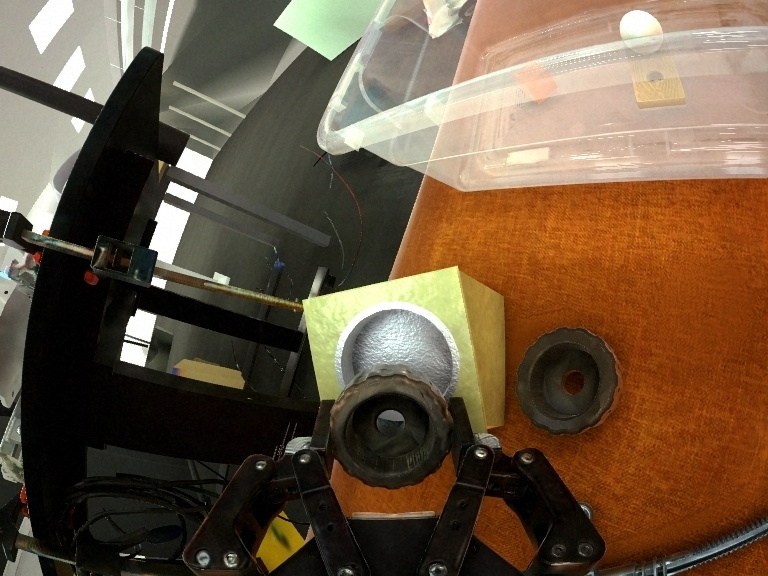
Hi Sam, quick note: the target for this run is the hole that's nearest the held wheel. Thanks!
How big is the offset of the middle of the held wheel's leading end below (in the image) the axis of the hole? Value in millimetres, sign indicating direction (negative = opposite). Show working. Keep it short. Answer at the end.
Leading end at (391, 416), hole at (394, 366)
Gap along the axis ≈ 8.7 mm
Pushed straight in, it lands at (394, 412)
Its miss has a component of 45.9 px toward the bottom of the picture
Scale that way ≈ 1.71 px/mm
Offset = 45.9 / 1.71 = 26.8 mm
Answer: 26.8
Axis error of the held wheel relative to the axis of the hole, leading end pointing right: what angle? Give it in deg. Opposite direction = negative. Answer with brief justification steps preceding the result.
Leading end at (391, 416)
30 mm back along its center line: (390, 436)
If it were straight, that would be at (375, 435)
The difference has a component of 14.1 px right
At about 2.12 px/mm, that's 14.1 / 2.12 = 6.7 mm
Its tail end leans asin(6.7 / 30) = 13° that way, so its leading end points left
Answer: -13
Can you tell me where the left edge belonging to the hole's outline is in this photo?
(340, 363)
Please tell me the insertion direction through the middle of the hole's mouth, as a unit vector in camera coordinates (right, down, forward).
[0.26, 0.06, 0.96]
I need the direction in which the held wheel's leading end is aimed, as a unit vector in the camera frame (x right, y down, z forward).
[0.04, 0.06, 1.00]
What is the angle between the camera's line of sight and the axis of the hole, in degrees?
16°
